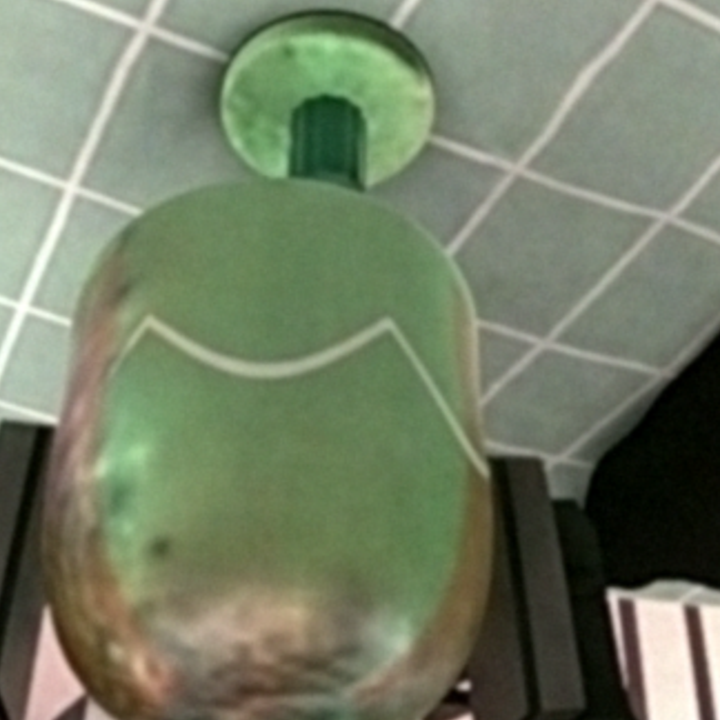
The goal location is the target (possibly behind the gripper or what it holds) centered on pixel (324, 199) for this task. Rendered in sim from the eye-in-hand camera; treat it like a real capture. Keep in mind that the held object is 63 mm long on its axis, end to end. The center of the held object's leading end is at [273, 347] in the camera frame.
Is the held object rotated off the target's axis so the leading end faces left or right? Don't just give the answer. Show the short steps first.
Leading end at [273, 347]
50 mm back along its center line: [265, 628]
If it were straight, that would be at [249, 668]
The difference has a component of 15.9 px right
At about 8.58 px/mm, that's 15.9 / 8.58 = 1.9 mm
Its rear end leans asin(1.9 / 50) = 2° that way, so its leading end points left
Answer: left
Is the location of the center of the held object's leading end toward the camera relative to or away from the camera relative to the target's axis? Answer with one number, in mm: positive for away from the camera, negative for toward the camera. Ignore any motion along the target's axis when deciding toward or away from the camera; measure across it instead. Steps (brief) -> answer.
Leading end at [273, 347], target at [324, 199]
Gap along the axis ≈ 27.3 mm
Pushed straight on, it lands at [282, 215]
Its miss has a component of 18.0 px away from the camera
Scale that way ≈ 4.18 px/mm
Offset = 18.0 / 4.18 = 4.3 mm
Answer: 4.3
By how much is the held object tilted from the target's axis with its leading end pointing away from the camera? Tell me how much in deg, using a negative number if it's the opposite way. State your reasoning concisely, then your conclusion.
If it were straight, the held object would be seen about 54° from end-on
It's seen about 40° from end-on
Its rear end leans 54 - 40 = 14° toward the camera, so its leading end points away from the camera
Answer: 14
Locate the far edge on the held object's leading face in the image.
[269, 482]
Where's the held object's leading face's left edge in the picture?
[72, 338]
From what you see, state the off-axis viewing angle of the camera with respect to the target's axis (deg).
45
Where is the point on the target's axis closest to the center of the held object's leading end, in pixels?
[320, 332]
